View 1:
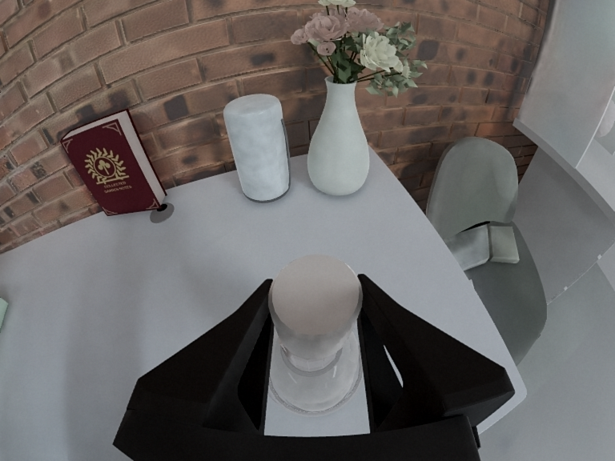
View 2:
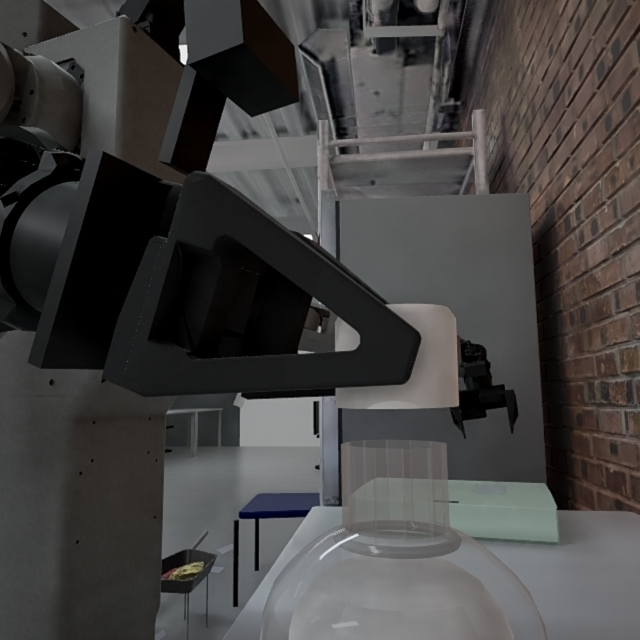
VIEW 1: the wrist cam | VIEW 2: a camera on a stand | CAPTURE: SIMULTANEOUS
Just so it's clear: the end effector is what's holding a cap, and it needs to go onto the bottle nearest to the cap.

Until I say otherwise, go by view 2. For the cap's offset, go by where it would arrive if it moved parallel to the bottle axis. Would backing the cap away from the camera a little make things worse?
No
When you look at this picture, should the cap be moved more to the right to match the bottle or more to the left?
left
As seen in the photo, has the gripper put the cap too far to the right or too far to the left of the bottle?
It has put it too far to the right.
